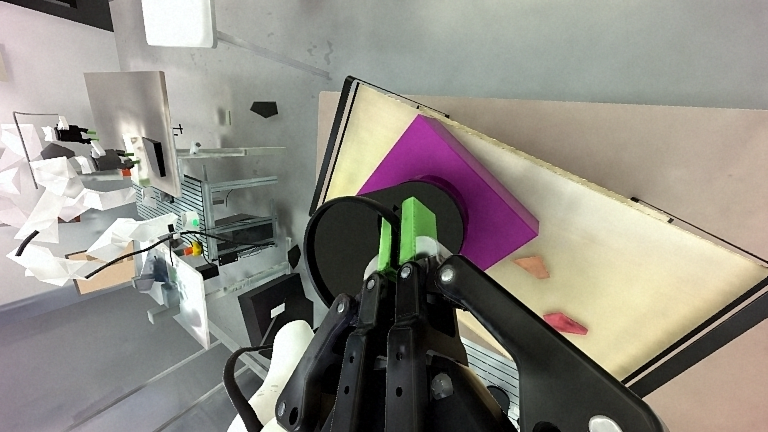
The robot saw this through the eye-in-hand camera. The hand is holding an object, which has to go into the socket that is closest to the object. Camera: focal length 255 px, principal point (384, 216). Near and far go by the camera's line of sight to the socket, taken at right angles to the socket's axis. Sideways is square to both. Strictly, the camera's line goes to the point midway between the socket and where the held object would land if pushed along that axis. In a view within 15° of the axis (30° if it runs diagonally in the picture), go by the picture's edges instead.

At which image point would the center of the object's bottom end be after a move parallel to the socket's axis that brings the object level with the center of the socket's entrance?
(433, 218)
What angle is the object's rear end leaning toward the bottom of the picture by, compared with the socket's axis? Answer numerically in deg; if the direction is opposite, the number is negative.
1
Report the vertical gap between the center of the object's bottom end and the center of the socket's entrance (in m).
0.0298 m
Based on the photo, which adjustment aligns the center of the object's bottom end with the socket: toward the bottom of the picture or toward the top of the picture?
Up
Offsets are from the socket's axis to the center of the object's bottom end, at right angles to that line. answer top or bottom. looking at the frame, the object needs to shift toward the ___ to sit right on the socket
top
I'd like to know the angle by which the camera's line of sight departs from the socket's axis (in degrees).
25°
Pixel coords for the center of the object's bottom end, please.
(421, 225)
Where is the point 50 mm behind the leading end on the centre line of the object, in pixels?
(393, 242)
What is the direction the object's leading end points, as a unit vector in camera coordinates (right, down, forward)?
[0.51, -0.21, 0.83]
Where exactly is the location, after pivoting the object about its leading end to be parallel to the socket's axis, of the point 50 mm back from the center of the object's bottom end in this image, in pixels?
(393, 241)
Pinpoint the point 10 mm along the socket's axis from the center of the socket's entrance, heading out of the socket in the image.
(422, 218)
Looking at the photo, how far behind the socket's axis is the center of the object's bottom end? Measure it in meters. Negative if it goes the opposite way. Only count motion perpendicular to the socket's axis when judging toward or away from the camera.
-0.0055
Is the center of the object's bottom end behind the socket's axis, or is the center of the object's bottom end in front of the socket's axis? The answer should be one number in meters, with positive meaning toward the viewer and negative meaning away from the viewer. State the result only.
0.0055
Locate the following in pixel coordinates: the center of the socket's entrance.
(426, 216)
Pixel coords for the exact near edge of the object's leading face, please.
(461, 203)
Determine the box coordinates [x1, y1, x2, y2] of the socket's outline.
[390, 174, 468, 255]
